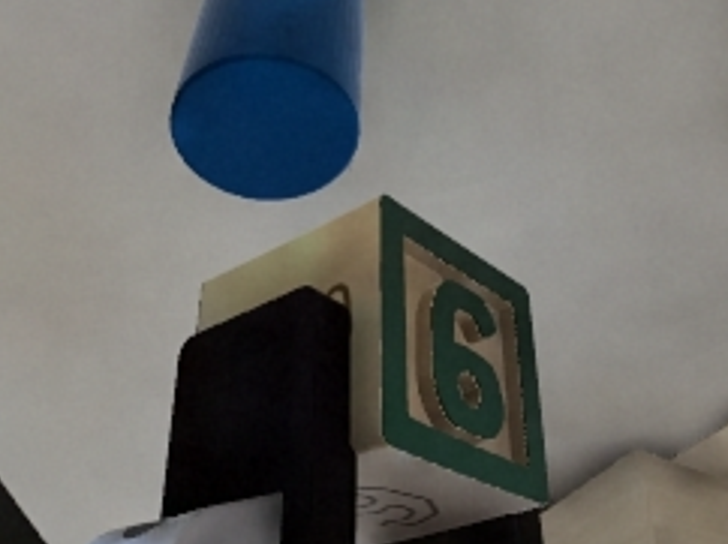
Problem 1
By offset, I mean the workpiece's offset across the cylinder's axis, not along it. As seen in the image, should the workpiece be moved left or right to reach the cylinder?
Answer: Left

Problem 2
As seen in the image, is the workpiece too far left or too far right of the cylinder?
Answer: Too far right

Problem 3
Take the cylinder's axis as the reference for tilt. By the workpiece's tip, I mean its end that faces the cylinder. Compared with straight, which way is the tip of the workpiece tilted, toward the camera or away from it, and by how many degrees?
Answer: Toward the camera, 12.3°

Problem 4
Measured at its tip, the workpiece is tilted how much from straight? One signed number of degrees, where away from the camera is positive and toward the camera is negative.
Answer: -12.3°
